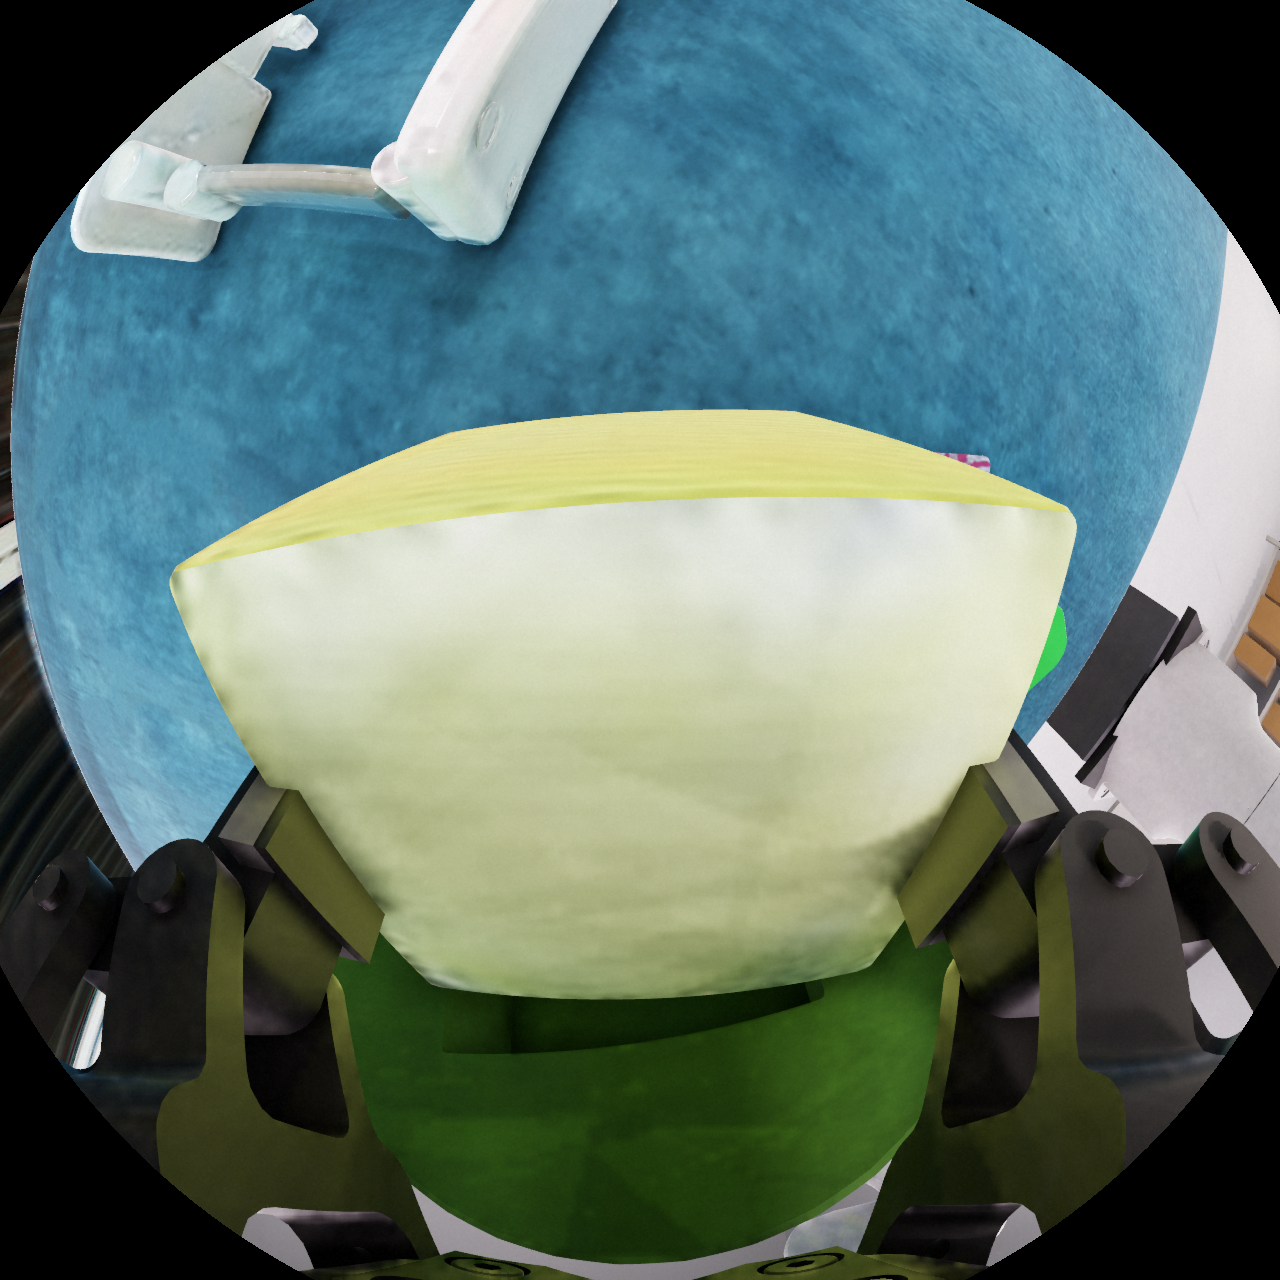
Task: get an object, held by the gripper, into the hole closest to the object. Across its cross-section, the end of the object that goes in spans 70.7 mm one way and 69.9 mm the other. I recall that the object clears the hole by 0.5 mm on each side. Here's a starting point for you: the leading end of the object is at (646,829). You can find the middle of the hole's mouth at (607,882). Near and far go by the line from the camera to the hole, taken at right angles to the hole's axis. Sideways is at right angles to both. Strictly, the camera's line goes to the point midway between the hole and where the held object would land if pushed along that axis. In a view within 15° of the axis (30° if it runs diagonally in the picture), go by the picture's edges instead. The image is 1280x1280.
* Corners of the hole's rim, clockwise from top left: (475,794), (732,729), (830,995), (441,1052)
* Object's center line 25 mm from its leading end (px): (638,732)
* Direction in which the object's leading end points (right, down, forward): [0.06, 0.86, 0.50]
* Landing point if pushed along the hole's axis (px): (659,859)

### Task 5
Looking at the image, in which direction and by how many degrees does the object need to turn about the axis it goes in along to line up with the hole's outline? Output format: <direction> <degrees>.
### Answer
counterclockwise 5

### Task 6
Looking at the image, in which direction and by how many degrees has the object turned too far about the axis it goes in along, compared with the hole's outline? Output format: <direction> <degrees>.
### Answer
clockwise 5

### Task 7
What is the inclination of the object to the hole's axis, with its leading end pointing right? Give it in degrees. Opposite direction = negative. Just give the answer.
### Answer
-11

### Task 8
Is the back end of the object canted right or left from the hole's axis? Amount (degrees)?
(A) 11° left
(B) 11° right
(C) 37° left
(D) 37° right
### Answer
B
